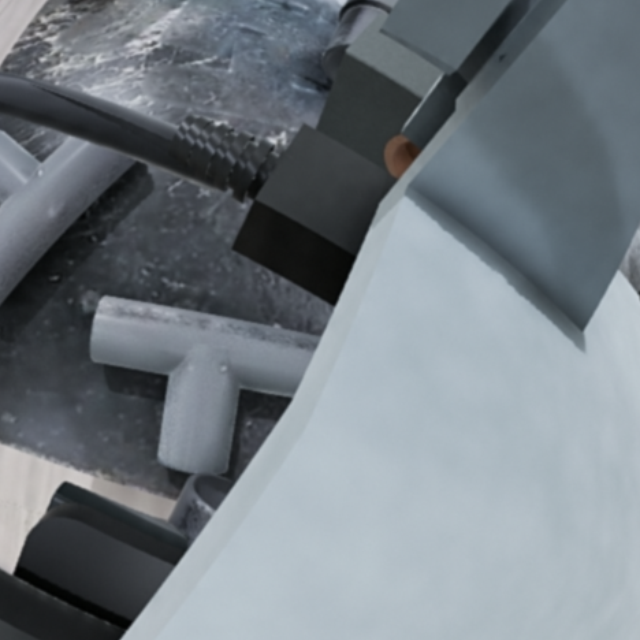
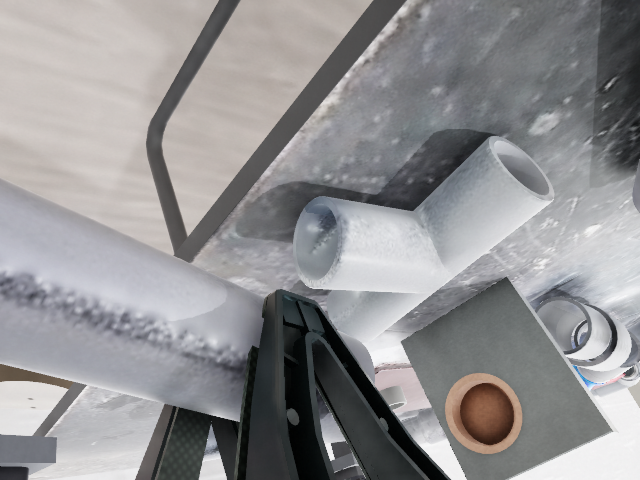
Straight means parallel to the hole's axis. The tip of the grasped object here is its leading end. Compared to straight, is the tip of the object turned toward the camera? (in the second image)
Yes
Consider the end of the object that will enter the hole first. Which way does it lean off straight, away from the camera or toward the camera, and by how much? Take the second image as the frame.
Toward the camera, 13°
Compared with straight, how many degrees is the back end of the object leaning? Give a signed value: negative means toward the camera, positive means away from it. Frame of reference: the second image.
+13°
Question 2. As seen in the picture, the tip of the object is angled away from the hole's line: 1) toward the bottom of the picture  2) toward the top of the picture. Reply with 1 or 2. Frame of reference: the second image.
1
